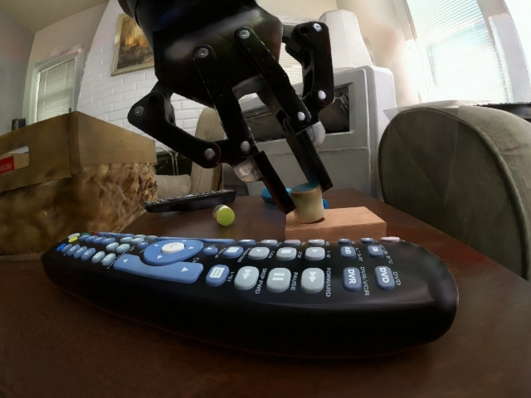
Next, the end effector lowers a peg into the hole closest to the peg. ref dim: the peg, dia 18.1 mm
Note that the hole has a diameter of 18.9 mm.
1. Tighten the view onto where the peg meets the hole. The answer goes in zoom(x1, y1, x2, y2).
zoom(250, 150, 350, 250)
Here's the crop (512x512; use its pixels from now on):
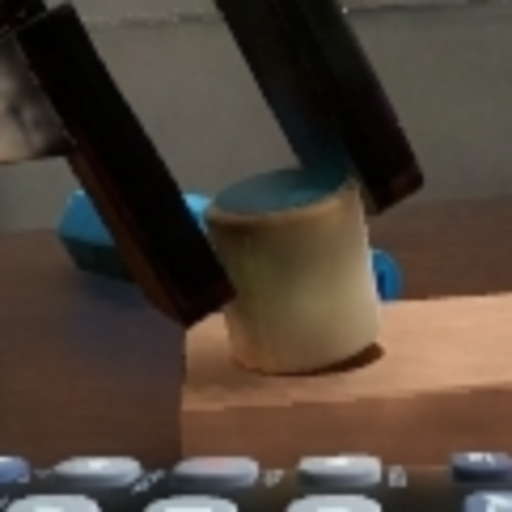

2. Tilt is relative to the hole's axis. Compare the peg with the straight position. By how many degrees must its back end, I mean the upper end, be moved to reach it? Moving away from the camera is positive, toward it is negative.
+9.1°

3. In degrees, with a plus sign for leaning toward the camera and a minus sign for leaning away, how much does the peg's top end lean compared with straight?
+9.1°

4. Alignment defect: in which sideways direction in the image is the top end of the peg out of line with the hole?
Left

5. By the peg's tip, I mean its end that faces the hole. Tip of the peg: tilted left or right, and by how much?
Right by 7.9°

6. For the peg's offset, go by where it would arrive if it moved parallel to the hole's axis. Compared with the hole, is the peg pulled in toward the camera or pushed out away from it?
Pulled in

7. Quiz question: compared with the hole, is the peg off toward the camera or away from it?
Toward it
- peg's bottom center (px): [307, 340]
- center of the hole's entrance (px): [306, 354]
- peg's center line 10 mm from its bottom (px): [292, 262]
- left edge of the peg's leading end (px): [233, 353]
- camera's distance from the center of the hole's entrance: 14.5 cm
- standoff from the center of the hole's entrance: 3 mm
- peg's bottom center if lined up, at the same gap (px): [305, 333]
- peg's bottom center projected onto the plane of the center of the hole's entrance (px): [308, 361]
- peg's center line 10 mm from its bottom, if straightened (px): [304, 257]
